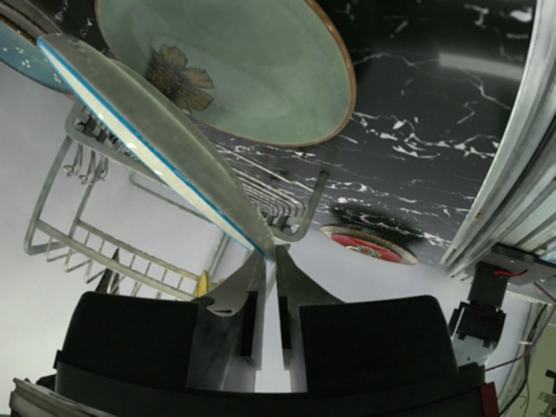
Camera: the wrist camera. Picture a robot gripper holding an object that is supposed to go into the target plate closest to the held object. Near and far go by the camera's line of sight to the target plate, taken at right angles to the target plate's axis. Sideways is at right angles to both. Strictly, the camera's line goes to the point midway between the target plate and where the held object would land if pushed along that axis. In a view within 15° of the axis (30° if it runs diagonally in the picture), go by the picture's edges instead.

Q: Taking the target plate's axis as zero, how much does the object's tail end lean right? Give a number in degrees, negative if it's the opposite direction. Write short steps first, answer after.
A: Leading end at (170, 135)
20 mm back along its center line: (150, 158)
If it were straight, that would be at (156, 162)
The difference has a component of 7.4 px left
At about 1.49 px/mm, that's 7.4 / 1.49 = 5.0 mm
Its tail end leans asin(5.0 / 20) = 14° that way, so its leading end points right
So: -14
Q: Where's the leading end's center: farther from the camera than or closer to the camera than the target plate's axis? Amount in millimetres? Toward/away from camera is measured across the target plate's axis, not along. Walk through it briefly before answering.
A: Leading end at (170, 135), target plate at (208, 71)
Gap along the axis ≈ 50.6 mm
Pushed straight in, it lands at (206, 77)
Its miss has a component of 5.8 px farther from the camera
Scale that way ≈ 0.68 px/mm
Offset = 5.8 / 0.68 = 8.5 mm
So: 8.5 mm farther
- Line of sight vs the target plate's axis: 60°
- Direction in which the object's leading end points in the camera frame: [0.61, -0.76, 0.21]
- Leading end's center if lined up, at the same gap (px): (170, 131)
